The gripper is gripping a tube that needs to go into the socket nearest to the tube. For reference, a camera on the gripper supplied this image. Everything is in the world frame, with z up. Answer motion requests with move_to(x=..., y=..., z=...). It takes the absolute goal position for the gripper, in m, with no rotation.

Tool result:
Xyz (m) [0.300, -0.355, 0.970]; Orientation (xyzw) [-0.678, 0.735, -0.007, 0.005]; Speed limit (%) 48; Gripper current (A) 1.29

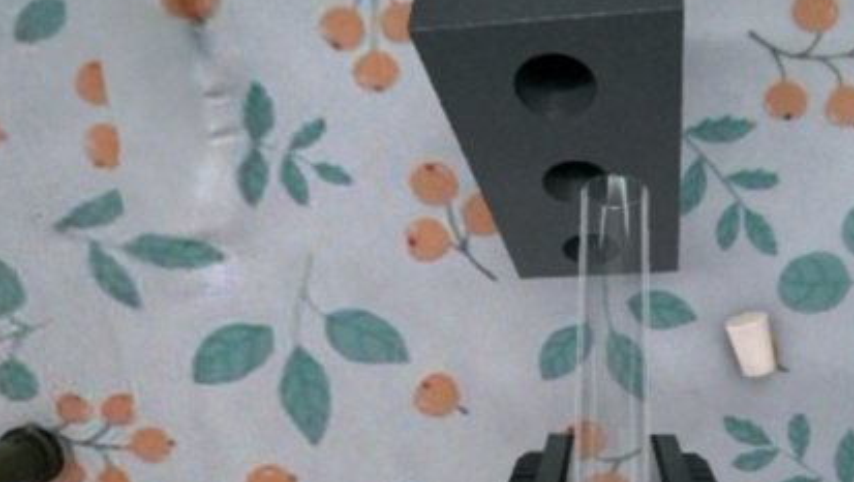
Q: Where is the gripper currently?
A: [0.300, -0.355, 0.970]
